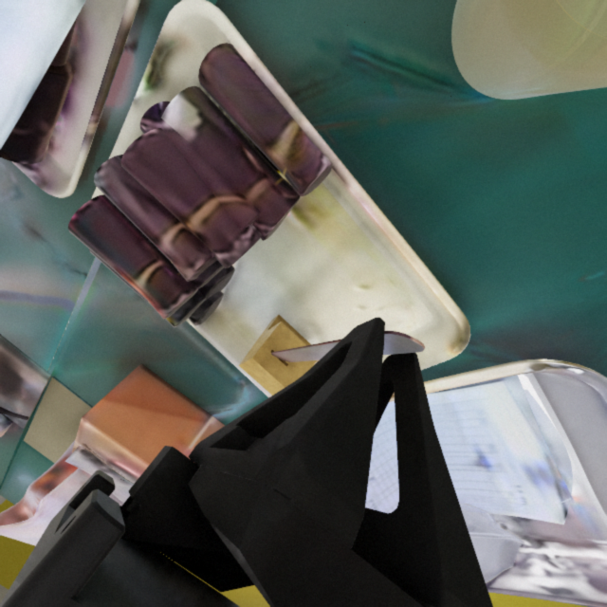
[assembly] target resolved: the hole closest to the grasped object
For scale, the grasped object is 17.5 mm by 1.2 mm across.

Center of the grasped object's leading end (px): (278,357)
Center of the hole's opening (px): (279,358)
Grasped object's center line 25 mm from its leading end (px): (290,356)
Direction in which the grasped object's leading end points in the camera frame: [-0.40, 0.20, 0.89]
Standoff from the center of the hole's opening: 8.3 mm
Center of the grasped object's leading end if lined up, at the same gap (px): (284,356)
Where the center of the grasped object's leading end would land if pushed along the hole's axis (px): (274,359)
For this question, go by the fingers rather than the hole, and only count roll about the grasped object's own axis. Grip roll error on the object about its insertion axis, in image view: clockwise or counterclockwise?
counterclockwise
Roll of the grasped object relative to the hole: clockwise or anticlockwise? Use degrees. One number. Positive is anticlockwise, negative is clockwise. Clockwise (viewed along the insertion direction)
+18
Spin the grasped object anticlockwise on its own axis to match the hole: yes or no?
No
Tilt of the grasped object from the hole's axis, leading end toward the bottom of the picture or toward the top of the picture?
Up
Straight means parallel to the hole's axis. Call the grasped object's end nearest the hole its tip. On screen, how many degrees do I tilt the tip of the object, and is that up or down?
6°, down
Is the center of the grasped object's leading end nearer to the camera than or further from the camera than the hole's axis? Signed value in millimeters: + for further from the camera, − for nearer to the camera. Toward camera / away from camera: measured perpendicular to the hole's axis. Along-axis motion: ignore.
-5.1
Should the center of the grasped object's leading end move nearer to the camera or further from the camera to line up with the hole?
Further
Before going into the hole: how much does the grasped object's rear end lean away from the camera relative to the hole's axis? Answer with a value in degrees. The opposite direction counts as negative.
-10
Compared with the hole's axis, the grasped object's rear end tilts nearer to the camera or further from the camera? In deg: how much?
Nearer, 10 degrees
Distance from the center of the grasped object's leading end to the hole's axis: 5.2 mm
